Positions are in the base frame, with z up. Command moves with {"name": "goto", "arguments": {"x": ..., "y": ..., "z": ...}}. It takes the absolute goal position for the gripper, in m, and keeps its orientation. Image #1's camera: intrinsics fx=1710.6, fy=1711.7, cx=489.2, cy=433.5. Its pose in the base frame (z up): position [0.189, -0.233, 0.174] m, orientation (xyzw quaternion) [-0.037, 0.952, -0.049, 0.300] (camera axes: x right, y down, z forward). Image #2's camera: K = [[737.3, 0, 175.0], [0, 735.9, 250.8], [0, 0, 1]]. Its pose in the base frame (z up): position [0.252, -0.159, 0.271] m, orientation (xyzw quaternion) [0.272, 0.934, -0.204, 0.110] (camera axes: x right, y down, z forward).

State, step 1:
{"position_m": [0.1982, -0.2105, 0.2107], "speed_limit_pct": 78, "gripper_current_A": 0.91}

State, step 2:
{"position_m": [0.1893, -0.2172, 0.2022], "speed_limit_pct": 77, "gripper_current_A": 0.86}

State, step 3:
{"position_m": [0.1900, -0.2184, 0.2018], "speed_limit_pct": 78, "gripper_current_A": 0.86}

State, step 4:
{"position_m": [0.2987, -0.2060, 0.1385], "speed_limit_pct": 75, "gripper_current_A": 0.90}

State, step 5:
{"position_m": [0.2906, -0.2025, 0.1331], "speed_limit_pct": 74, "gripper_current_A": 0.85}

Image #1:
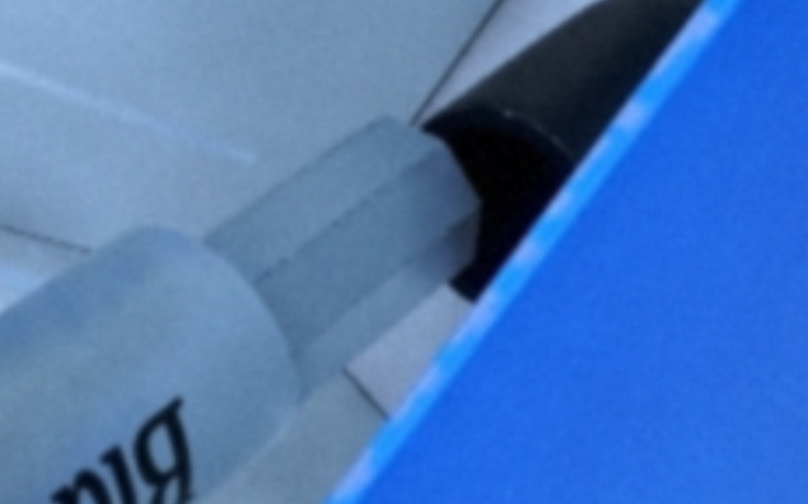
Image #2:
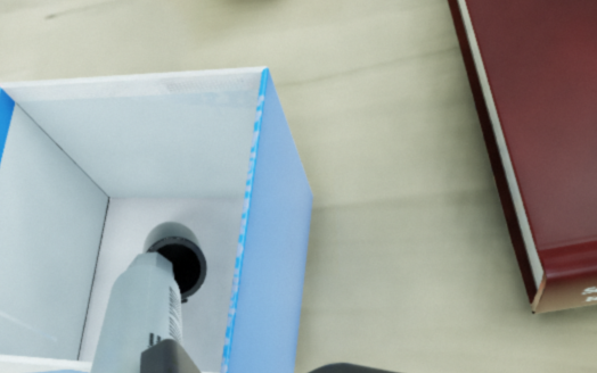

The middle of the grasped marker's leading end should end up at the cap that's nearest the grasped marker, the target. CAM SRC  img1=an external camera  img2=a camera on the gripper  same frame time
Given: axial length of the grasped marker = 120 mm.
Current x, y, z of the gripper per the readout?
[0.2906, -0.2025, 0.1331]
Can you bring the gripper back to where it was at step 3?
{"name": "goto", "arguments": {"x": 0.1900, "y": -0.2184, "z": 0.2018}}
